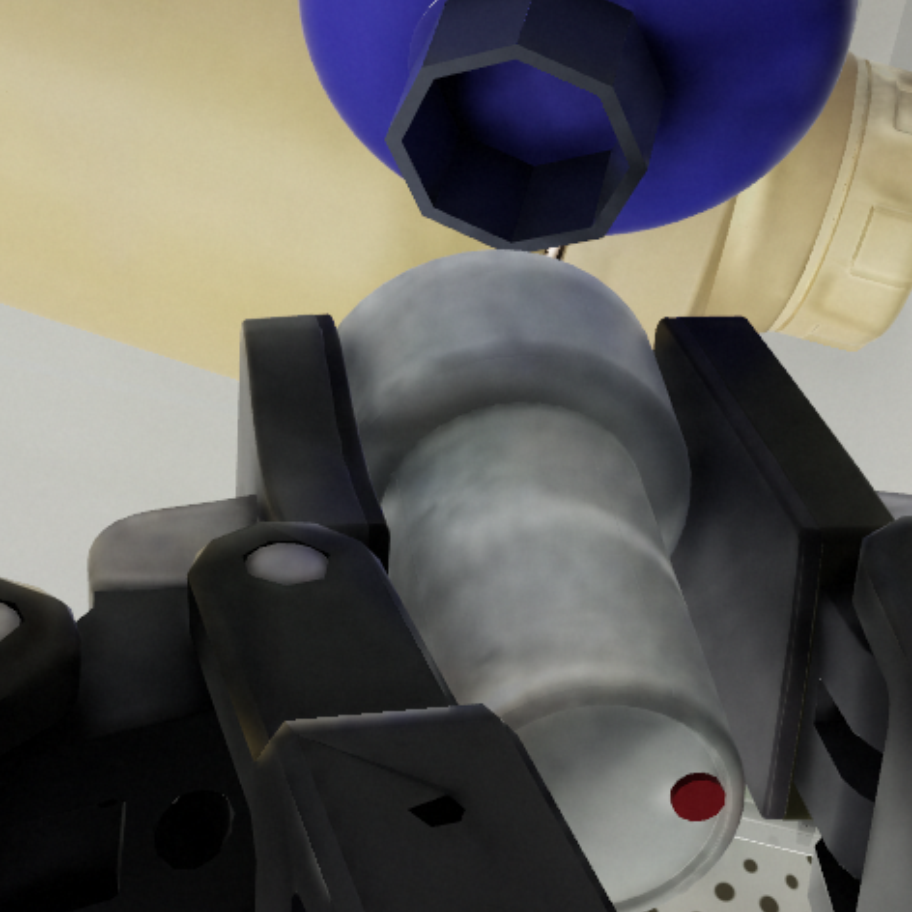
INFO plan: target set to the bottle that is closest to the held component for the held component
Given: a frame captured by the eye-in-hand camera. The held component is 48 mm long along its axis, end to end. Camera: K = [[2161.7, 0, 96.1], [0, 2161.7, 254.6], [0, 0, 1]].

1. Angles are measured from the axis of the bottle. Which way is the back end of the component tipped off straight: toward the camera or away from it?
The back end is tipped toward the camera.
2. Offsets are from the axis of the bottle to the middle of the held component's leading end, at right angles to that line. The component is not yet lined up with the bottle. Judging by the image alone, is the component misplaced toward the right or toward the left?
Toward the right
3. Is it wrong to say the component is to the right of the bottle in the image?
No
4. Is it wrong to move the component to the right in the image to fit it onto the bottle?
Yes
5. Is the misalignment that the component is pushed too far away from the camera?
Yes
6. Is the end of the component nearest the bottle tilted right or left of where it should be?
left
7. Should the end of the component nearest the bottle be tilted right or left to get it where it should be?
right
